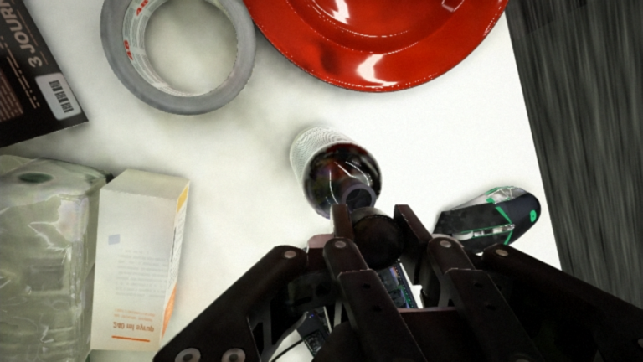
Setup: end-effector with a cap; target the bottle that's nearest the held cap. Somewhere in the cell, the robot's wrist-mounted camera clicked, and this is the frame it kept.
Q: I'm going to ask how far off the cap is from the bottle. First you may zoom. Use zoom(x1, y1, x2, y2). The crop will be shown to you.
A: zoom(270, 150, 400, 280)
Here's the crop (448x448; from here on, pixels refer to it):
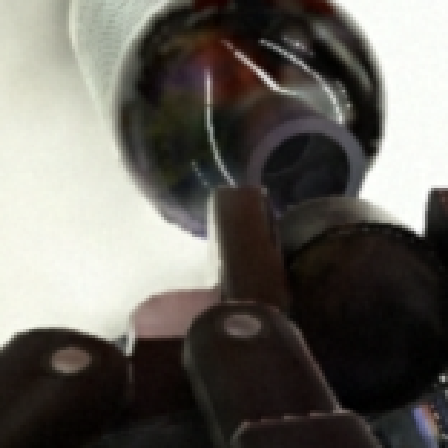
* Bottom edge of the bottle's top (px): (303, 233)
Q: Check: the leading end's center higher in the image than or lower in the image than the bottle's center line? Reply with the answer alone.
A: Lower
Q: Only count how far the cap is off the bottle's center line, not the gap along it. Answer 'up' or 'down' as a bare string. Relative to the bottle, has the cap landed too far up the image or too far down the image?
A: down
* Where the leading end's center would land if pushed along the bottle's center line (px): (267, 190)
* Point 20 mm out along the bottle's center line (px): (342, 219)
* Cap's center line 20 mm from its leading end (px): (365, 322)
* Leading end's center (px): (334, 284)
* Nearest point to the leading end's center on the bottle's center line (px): (381, 266)
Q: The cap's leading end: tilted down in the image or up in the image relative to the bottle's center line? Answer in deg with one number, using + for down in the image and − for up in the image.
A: 12
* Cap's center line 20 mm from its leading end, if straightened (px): (383, 351)
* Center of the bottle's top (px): (306, 175)
